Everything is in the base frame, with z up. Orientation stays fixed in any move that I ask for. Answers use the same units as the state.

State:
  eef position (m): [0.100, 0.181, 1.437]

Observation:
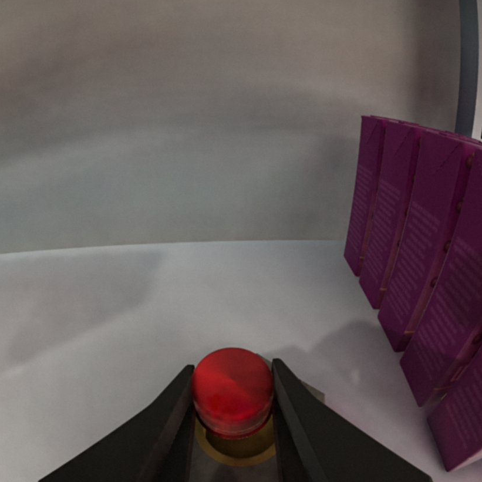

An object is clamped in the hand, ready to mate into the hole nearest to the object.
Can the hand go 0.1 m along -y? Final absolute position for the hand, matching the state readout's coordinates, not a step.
[0.100, 0.081, 1.437]
